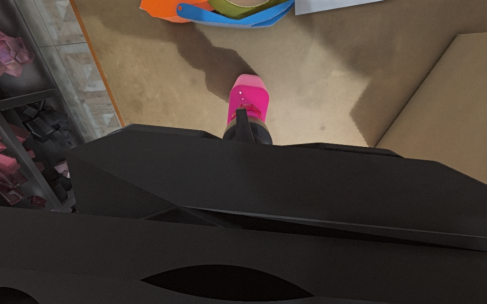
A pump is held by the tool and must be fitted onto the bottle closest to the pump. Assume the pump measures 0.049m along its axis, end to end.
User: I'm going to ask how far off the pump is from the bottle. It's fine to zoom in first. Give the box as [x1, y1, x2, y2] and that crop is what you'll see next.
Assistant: [180, 80, 280, 180]
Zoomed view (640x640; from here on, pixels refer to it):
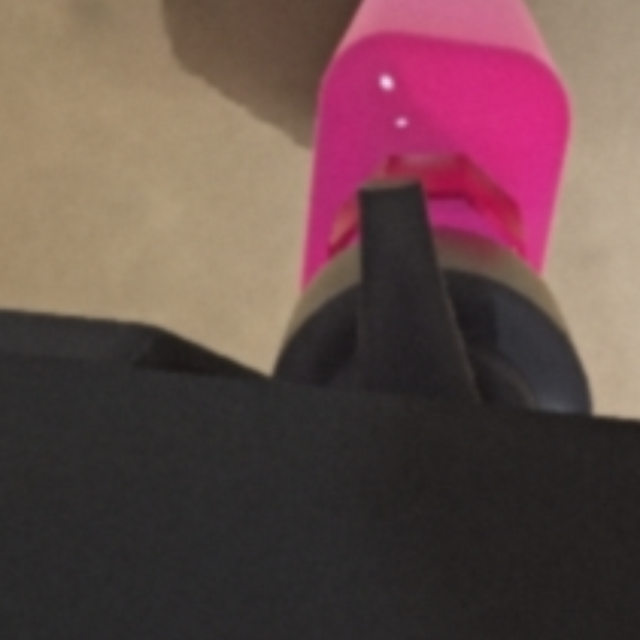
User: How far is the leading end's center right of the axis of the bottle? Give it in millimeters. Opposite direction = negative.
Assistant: +0.3
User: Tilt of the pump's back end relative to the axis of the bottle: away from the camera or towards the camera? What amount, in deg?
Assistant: towards, 6 deg
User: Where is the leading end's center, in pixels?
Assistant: (426, 369)
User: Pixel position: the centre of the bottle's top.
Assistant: (428, 286)
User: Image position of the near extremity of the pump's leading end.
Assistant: (432, 224)
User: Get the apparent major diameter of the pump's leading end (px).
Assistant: 291 px
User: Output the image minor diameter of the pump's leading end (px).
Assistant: 276 px
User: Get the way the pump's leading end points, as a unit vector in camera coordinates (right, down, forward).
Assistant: [0.00, -0.38, 0.93]
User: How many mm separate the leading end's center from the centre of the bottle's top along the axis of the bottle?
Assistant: 28.5 mm
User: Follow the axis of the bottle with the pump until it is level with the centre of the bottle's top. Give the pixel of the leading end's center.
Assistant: (430, 287)
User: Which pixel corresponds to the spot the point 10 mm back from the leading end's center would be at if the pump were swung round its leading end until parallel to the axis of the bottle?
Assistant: (425, 404)
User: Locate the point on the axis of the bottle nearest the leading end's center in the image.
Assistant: (424, 368)
